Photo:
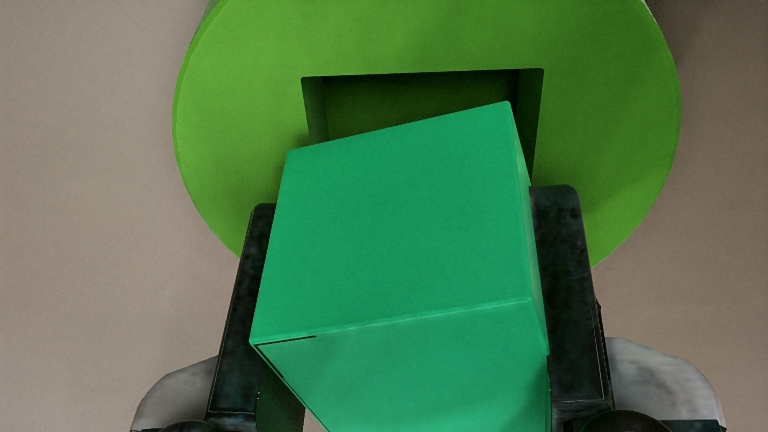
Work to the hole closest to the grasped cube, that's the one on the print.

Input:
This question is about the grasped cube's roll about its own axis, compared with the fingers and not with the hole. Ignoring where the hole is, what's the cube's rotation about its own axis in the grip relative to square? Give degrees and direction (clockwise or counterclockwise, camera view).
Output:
9° counterclockwise
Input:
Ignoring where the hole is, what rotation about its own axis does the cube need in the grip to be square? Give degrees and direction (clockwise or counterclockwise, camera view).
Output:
9° clockwise
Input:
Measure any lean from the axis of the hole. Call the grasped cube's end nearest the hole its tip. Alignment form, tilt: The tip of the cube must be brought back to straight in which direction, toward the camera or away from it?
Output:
The tip must be brought back 5° away from the camera.
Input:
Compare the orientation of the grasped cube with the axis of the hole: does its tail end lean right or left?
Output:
left
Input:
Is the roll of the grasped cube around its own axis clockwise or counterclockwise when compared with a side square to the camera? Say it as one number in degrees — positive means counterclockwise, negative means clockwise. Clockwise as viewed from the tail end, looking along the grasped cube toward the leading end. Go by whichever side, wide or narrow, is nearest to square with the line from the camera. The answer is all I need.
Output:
+17
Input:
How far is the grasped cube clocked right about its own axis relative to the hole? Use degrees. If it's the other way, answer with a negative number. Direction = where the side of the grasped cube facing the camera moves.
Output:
-15
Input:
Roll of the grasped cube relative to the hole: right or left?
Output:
left
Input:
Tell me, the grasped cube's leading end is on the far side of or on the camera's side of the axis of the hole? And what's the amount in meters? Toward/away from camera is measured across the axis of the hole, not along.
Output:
0.0050 m to the far side
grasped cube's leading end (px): (425, 202)
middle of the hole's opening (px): (423, 167)
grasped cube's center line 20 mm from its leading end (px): (424, 300)
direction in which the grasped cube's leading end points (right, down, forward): [0.05, -0.74, 0.67]
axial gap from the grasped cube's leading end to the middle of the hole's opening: 0.0031 m
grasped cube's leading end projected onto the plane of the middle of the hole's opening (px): (424, 190)
